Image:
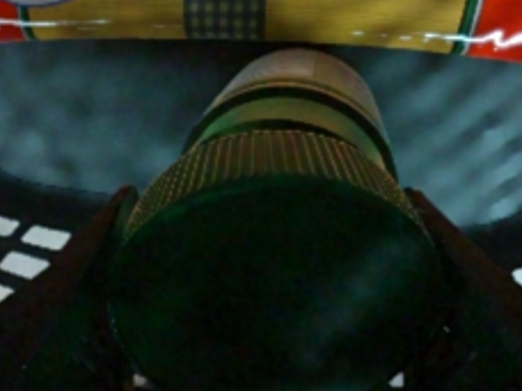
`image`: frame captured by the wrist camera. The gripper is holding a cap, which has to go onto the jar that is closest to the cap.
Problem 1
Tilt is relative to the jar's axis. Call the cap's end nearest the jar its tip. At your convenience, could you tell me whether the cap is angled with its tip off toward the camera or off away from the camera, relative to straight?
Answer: Away

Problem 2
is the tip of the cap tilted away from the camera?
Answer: yes

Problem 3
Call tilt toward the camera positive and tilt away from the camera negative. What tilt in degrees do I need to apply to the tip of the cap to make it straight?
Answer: +4°

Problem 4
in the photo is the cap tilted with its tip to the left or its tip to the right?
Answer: left

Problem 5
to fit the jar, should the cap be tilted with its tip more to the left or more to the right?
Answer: right

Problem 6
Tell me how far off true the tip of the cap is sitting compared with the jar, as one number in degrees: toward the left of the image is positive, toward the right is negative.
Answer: 10°
